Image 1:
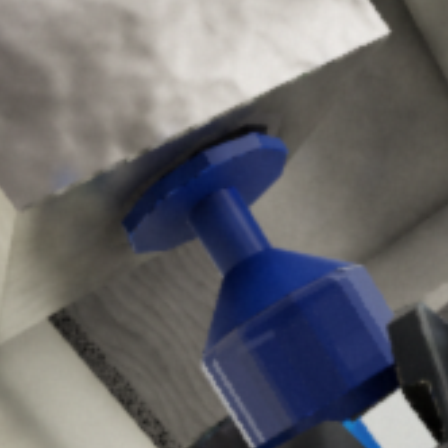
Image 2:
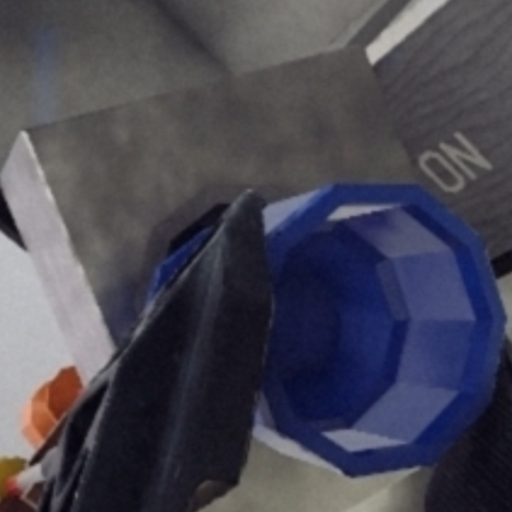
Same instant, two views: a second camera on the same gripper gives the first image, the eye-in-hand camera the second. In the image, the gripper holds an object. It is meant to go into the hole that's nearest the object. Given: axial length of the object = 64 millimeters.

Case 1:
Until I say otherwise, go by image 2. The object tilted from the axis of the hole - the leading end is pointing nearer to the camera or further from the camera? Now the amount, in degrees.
2° further
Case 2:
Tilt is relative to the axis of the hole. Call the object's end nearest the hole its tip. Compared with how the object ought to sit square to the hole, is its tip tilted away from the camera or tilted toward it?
Away from the camera
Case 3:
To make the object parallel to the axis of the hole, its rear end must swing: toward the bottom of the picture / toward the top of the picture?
up
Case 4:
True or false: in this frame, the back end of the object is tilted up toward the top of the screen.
False
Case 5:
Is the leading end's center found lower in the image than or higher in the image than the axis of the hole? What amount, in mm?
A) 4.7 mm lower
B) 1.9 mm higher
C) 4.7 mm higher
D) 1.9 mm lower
A
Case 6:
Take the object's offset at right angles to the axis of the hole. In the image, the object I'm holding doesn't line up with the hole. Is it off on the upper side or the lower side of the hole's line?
lower
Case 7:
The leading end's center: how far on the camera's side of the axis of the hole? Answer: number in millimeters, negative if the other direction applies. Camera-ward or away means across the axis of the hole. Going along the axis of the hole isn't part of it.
+7.3
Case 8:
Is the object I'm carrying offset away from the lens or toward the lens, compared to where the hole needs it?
It's offset toward the lens.
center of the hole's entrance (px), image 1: (195, 181)
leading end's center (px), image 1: (202, 189)
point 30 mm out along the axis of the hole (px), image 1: (266, 279)
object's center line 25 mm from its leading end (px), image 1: (257, 278)
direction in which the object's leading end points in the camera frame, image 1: [-0.52, -0.85, 0.00]
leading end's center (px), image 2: (240, 325)
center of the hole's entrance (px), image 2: (255, 297)
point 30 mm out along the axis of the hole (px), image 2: (311, 276)
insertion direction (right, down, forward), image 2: [-0.49, 0.16, 0.86]
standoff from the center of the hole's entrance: 4.6 mm
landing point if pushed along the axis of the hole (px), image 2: (233, 327)
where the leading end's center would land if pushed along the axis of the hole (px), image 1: (190, 173)
